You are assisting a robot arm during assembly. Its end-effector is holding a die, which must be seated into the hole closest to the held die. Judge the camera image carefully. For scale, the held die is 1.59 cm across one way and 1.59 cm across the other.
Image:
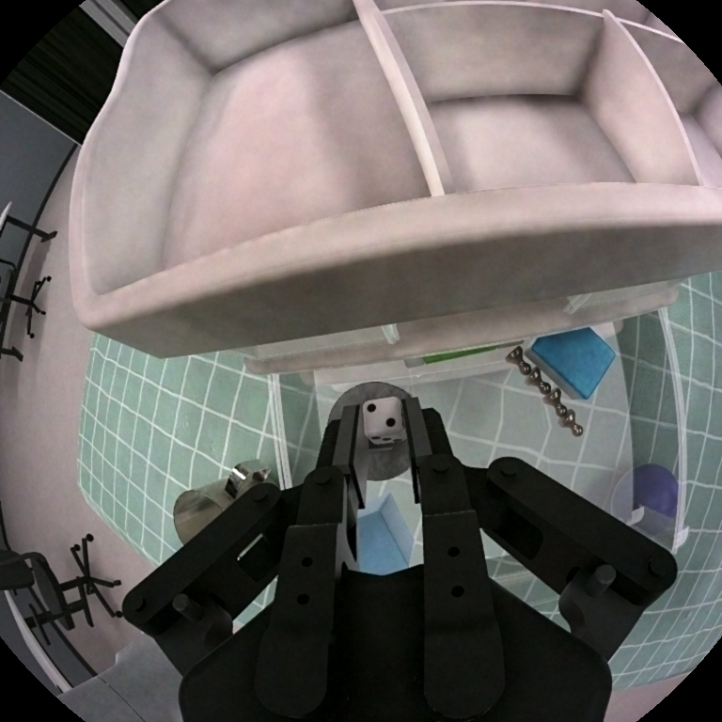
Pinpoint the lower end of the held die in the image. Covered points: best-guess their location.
(389, 426)

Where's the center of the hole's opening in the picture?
(374, 432)

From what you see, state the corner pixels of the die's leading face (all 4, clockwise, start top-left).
(371, 413), (404, 408), (408, 441), (373, 445)

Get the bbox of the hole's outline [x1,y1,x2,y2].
[354, 411, 395, 452]

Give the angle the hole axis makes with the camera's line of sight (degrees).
13 deg

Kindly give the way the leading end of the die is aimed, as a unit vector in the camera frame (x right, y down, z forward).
[0.30, 0.48, 0.82]

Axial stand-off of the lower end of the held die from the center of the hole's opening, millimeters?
Can't tell exactly when looking along the axis: roughly 3 to 19 mm. A look from the side would settle it.

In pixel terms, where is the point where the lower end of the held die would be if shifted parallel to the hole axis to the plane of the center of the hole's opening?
(393, 425)

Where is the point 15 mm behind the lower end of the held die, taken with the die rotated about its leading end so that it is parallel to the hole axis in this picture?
(383, 429)

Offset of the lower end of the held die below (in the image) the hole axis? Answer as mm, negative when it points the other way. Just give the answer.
-3.5

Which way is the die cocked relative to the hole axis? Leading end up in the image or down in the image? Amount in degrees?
Down, 21 deg

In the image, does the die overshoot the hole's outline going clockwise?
No.

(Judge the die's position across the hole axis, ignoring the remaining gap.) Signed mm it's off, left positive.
-9.4 mm

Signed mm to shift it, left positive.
9.4 mm

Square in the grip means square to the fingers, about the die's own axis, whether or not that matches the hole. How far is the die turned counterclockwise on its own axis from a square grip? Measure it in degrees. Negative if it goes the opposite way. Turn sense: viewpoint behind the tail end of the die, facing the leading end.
-1

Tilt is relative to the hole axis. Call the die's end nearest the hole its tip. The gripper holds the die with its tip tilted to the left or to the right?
The tip is tilted to the right.

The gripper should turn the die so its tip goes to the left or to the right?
So the tip goes to the left.
